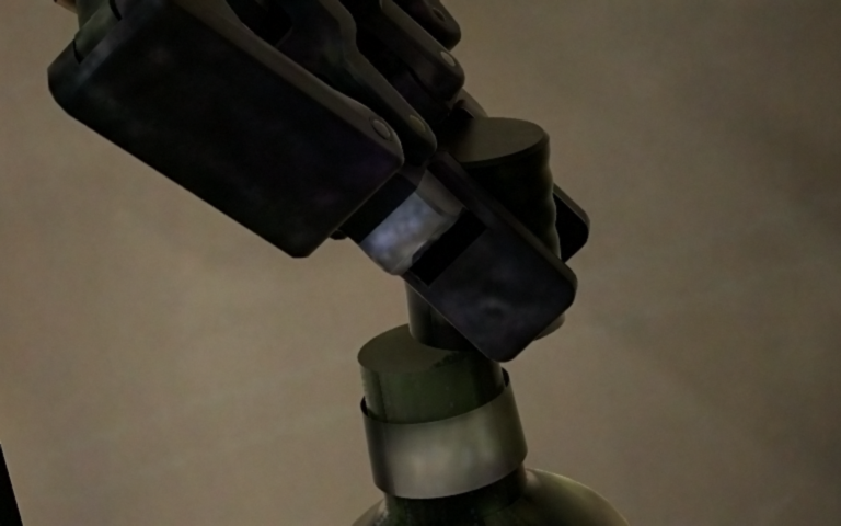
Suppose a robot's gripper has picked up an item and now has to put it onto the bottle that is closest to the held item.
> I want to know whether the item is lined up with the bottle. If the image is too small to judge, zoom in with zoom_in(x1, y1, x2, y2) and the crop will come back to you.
zoom_in(220, 0, 730, 510)
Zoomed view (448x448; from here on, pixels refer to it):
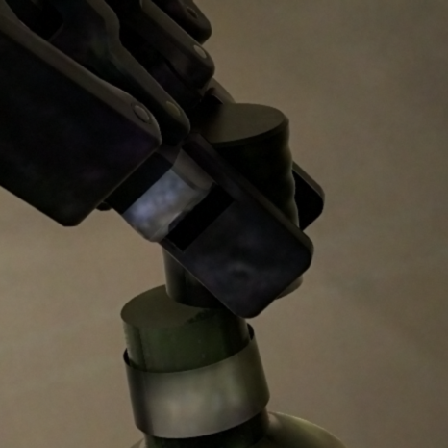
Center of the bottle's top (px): [179, 302]
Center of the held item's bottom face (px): [235, 283]
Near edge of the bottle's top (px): [183, 325]
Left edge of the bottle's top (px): [120, 315]
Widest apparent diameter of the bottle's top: 120 px
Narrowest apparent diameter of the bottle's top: 44 px
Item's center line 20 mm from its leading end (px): [226, 198]
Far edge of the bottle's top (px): [176, 281]
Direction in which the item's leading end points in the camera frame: [0.11, 0.94, 0.33]

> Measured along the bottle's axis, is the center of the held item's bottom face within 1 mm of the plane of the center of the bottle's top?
No
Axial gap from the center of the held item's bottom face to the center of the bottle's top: 5 mm
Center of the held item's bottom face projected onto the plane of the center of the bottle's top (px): [239, 302]

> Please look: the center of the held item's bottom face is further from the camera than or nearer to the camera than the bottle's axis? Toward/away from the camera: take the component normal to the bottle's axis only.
Nearer

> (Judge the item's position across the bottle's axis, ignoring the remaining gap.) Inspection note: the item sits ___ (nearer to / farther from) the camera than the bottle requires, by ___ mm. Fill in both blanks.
Nearer to, 7 mm

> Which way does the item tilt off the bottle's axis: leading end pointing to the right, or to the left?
Left
